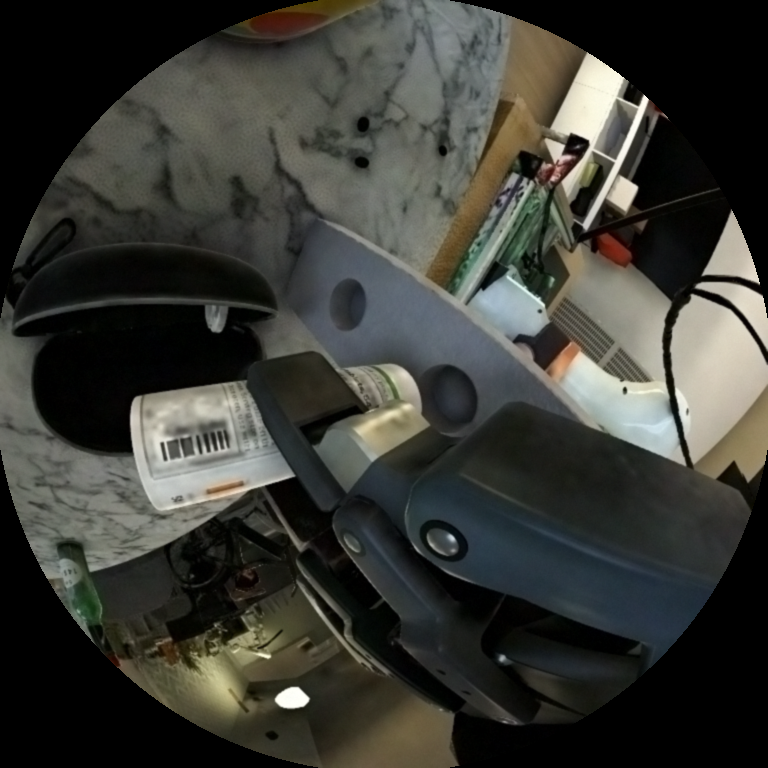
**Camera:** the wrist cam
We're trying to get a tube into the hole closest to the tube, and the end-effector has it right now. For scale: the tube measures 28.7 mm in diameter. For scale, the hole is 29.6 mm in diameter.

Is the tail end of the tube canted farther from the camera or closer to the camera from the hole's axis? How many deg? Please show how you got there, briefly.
Leading end at [392, 402]
50 mm back along its center line: [259, 431]
If it were straight, that would be at [267, 437]
The difference has a component of 8.5 px farther from the camera
At about 1.38 px/mm, that's 8.5 / 1.38 = 6.2 mm
Its tail end leans asin(6.2 / 50) = 7° that way, so its leading end points closer to the camera
Answer: farther, 7 deg
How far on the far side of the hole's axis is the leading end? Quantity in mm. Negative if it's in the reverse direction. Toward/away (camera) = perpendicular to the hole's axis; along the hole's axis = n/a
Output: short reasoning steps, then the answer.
Leading end at [392, 402], hole at [444, 399]
Gap along the axis ≈ 22.7 mm
Pushed straight in, it lands at [424, 392]
Its miss has a component of 17.2 px farther from the camera
Scale that way ≈ 1.99 px/mm
Offset = 17.2 / 1.99 = 8.6 mm
Answer: 8.6
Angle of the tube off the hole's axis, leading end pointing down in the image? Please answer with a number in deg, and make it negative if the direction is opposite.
3
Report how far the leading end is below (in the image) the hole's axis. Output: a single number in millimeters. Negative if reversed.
-5.6
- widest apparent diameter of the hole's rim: 70 px
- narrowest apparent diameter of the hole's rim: 61 px
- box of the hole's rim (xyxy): [415, 364, 477, 433]
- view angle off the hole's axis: 29 deg
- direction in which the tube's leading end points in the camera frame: [0.74, -0.12, 0.67]
